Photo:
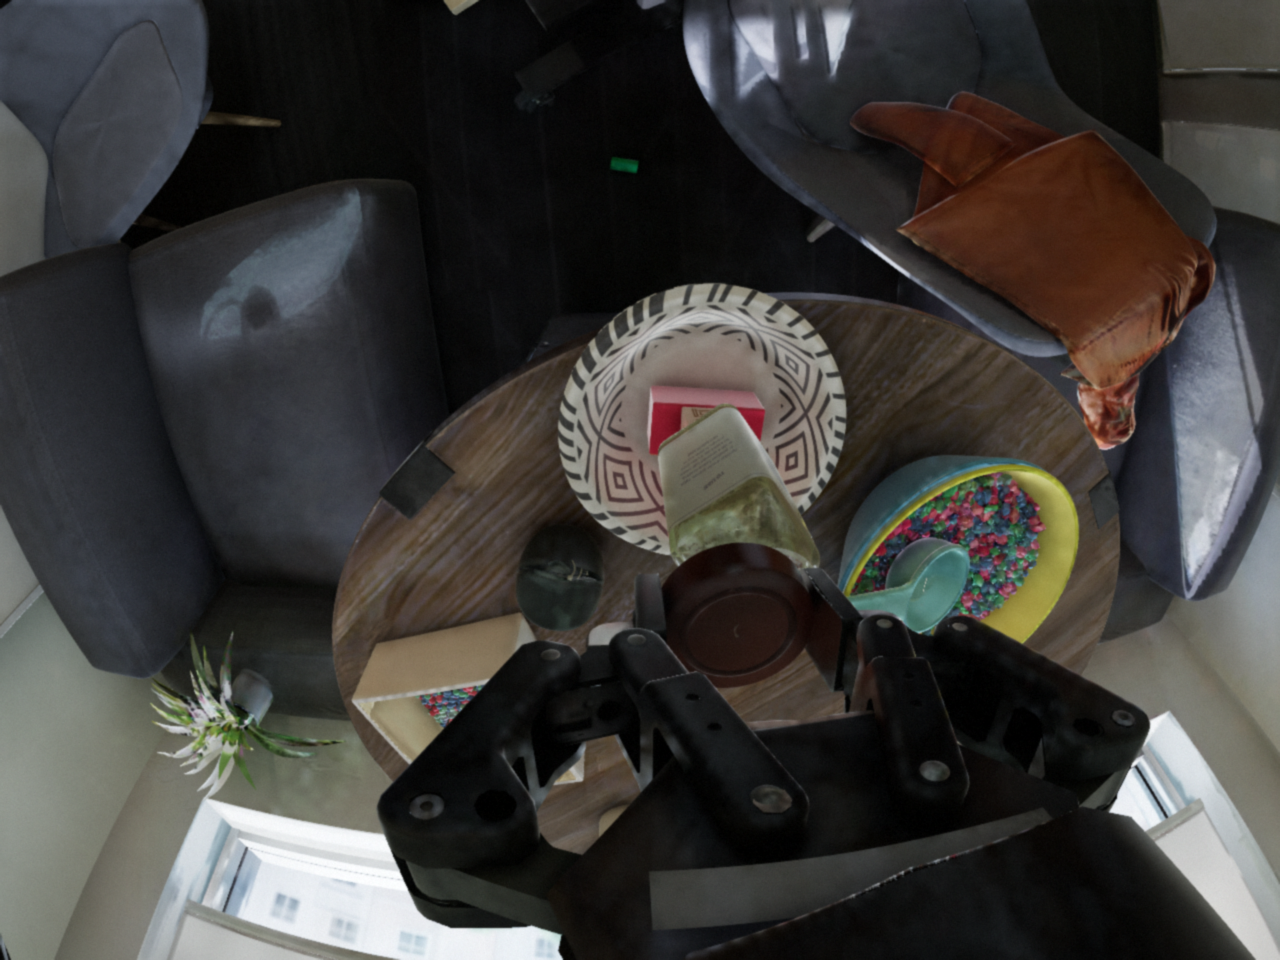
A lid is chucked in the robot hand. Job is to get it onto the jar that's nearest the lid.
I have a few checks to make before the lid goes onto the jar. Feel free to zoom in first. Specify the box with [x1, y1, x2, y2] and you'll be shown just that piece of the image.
[550, 390, 930, 770]
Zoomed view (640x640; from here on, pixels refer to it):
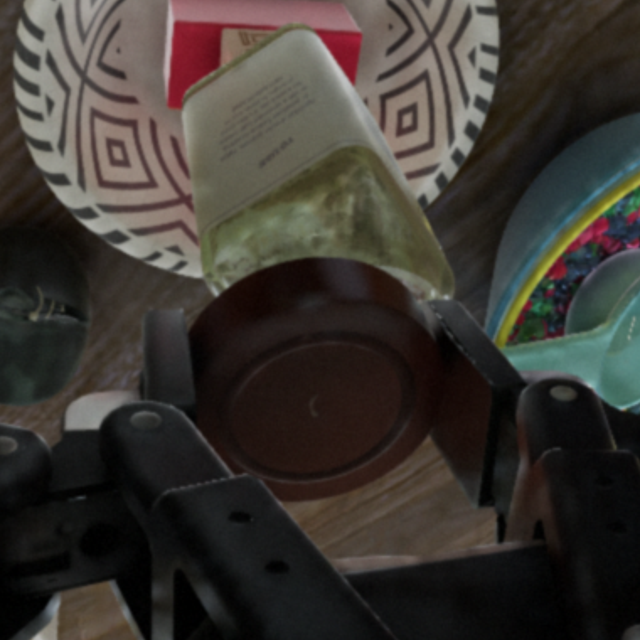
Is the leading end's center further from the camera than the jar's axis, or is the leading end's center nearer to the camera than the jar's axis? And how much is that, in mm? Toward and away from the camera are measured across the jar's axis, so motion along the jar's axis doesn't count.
nearer, 9.3 mm
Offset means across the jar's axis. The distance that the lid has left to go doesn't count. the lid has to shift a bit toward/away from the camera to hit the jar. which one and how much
away, 9.3 mm
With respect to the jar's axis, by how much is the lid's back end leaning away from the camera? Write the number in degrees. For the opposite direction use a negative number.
-1
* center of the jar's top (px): [354, 348]
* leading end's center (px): [305, 364]
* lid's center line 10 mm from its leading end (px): [315, 402]
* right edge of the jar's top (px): [452, 319]
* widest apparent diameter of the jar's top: 202 px
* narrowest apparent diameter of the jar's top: 149 px
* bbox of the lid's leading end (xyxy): [178, 256, 428, 455]
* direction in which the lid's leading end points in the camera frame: [-0.04, -0.46, 0.89]
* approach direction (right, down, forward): [-0.03, -0.47, 0.88]
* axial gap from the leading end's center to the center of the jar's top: 10.6 mm
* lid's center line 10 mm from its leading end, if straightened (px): [314, 403]
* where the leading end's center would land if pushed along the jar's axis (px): [296, 326]
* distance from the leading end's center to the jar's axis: 13.2 mm
